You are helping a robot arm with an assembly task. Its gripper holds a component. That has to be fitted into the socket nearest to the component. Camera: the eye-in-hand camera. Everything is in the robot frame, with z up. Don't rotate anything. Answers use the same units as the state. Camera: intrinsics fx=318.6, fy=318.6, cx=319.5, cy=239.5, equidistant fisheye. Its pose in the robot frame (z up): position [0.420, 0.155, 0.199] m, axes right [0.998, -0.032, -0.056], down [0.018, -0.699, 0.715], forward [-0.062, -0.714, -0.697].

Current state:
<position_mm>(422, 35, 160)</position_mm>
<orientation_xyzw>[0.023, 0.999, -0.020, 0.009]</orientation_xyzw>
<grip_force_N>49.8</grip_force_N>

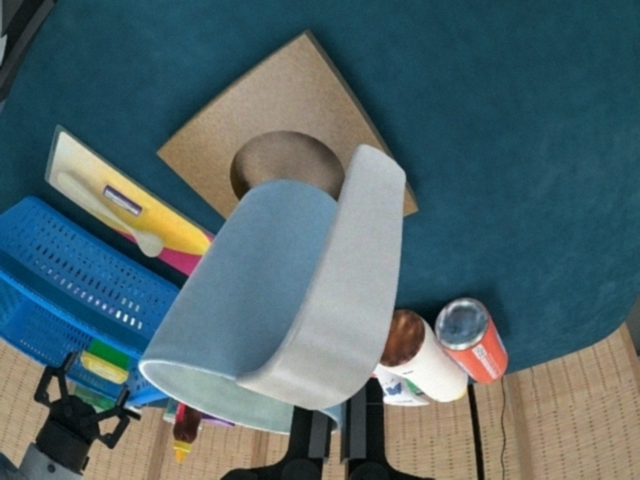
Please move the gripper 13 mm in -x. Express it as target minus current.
(-13, 0, 0)

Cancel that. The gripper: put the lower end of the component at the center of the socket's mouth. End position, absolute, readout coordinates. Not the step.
(416, 45, 134)
